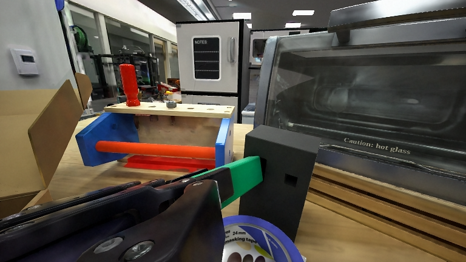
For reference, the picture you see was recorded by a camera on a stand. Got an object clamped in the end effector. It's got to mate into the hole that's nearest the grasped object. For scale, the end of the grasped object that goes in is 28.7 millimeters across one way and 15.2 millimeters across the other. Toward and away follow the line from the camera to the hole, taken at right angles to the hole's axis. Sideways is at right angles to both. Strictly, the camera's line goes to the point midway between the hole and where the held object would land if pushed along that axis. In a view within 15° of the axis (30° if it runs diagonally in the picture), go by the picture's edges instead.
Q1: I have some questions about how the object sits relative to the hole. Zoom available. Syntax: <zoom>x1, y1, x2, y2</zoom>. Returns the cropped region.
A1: <zoom>200, 130, 300, 230</zoom>
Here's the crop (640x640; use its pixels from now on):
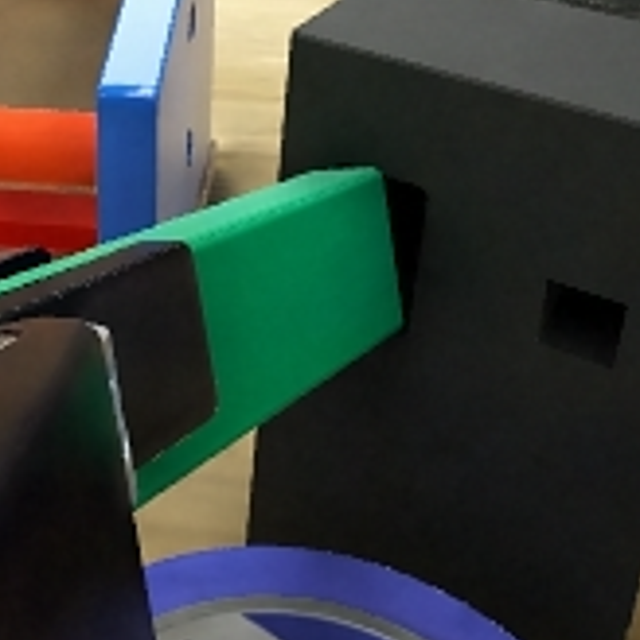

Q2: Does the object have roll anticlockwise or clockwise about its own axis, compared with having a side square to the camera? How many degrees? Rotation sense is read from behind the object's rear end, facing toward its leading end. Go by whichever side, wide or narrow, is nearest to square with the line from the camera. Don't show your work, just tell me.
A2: Clockwise, 22.7°

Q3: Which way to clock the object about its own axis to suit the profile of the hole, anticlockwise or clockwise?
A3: Clockwise

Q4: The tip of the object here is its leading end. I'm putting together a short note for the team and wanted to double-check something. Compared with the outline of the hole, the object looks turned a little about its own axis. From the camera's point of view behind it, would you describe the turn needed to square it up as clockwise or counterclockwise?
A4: Clockwise

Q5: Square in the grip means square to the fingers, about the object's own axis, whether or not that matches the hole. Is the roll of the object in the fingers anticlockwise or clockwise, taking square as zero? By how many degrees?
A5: Clockwise, 2.1°

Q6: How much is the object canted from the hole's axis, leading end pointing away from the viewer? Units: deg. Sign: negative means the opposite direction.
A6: 8.7

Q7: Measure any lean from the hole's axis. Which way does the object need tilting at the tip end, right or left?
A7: Left

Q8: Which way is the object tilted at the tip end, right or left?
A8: Right

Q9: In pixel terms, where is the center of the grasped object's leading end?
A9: (354, 248)

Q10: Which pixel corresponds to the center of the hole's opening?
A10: (370, 250)

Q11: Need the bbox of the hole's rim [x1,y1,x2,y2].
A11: [318, 159, 429, 340]

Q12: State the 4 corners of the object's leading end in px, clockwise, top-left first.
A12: (306, 170), (382, 166), (405, 330), (328, 327)

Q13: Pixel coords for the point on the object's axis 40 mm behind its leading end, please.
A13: (232, 310)

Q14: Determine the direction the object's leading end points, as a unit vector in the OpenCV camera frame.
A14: [0.56, -0.05, 0.83]

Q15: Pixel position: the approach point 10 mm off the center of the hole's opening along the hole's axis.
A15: (348, 276)

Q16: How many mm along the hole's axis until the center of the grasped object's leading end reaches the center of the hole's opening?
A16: 4 mm

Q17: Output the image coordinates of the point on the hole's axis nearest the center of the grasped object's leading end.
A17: (362, 259)

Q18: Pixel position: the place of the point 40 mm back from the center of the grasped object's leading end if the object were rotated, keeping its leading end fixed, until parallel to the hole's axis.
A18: (246, 371)
